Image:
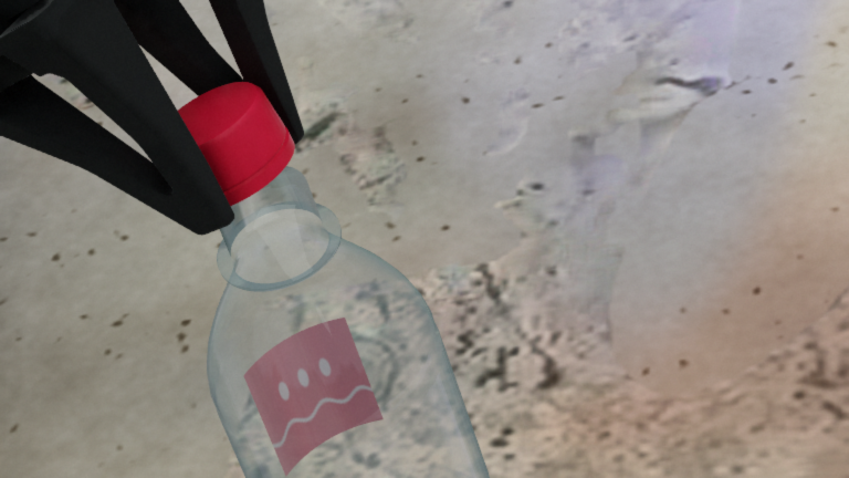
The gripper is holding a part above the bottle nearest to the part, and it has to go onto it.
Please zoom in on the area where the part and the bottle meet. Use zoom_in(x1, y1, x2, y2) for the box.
zoom_in(140, 90, 350, 300)
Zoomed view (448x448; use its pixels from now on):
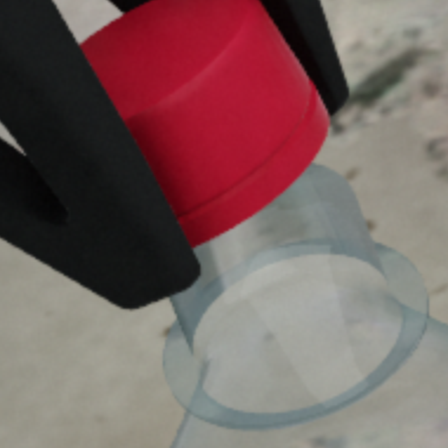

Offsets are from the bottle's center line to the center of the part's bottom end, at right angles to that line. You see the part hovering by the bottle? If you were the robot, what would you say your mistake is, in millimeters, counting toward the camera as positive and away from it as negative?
-3 mm

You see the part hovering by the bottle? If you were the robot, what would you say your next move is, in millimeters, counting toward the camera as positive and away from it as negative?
+3 mm

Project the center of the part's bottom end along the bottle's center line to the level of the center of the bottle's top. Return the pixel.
[229, 224]

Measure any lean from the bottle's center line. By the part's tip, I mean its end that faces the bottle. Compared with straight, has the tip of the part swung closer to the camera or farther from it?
closer

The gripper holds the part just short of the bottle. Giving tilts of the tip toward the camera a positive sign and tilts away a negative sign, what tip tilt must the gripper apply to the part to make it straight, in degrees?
-13°

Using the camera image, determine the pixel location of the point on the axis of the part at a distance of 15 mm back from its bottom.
[148, 77]

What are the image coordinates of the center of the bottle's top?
[255, 230]

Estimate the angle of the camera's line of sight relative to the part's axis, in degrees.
67 degrees

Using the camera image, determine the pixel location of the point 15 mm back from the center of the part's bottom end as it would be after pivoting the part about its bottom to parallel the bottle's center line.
[172, 81]

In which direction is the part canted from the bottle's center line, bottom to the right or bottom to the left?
Right

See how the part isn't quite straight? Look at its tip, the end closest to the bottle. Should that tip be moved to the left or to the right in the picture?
Left

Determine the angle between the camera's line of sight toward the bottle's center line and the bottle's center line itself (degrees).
53 degrees

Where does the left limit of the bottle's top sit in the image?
[156, 269]

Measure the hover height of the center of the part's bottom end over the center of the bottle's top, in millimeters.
7 mm

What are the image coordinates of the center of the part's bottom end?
[211, 178]

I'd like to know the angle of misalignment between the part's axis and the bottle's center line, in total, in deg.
16 degrees
